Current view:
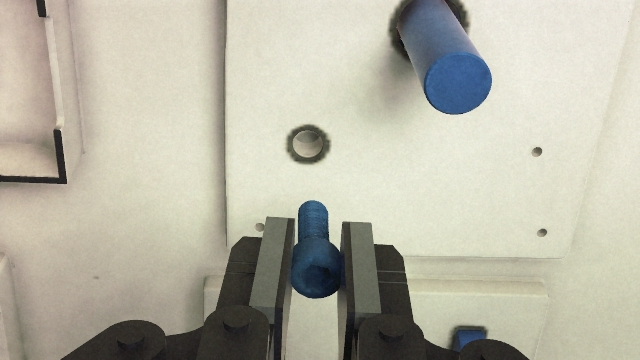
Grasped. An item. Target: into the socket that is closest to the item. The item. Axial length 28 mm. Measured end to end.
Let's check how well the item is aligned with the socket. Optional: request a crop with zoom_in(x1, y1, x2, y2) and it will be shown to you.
zoom_in(190, 90, 410, 310)
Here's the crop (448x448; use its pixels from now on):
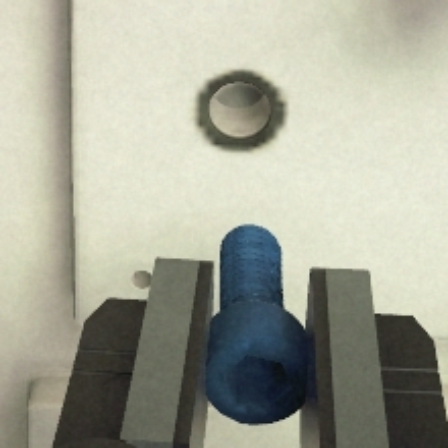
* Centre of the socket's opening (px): (239, 111)
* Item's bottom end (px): (250, 250)
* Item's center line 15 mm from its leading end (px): (254, 317)
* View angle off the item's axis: 33°
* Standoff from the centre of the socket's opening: 33.1 mm
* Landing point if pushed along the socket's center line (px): (242, 129)
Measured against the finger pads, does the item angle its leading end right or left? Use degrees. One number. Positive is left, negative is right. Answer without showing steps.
3
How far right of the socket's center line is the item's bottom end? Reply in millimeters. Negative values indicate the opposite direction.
0.2
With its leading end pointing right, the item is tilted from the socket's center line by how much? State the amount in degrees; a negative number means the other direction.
1
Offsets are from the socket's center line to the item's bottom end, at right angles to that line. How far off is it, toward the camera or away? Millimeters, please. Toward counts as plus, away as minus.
-2.9 mm
